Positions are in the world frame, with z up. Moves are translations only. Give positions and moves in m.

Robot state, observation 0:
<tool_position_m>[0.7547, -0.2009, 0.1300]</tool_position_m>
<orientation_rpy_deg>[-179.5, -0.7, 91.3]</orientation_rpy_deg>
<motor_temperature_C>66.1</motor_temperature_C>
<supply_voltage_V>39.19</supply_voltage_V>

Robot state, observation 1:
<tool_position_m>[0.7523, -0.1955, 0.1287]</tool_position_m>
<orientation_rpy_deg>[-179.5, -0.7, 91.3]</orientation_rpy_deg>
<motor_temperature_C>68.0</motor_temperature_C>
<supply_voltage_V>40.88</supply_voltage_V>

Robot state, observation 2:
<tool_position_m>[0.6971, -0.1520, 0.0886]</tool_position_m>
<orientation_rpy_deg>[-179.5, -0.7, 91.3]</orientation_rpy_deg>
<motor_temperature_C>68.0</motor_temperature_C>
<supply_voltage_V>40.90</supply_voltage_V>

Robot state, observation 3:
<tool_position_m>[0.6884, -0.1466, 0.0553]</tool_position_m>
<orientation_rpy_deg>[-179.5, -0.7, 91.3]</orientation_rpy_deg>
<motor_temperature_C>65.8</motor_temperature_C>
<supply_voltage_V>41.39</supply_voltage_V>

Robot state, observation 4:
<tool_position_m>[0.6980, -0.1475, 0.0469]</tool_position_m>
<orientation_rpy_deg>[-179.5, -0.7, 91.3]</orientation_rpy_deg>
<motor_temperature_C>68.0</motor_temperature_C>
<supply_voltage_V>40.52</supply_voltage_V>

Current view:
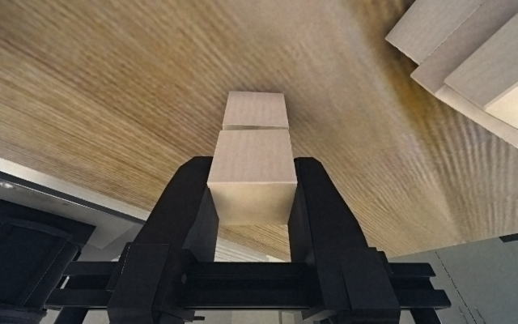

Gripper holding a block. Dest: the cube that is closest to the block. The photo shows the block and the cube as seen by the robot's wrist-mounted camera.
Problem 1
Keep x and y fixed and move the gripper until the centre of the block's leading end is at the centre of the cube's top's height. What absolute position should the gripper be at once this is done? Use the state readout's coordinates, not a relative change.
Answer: [0.6980, -0.1475, 0.0426]
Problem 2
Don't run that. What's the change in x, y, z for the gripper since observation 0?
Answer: [-0.0567, 0.0534, -0.0831]
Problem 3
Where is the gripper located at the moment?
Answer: [0.6980, -0.1475, 0.0469]
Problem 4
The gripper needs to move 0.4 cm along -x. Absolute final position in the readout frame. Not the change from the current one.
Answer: [0.6940, -0.1475, 0.0469]
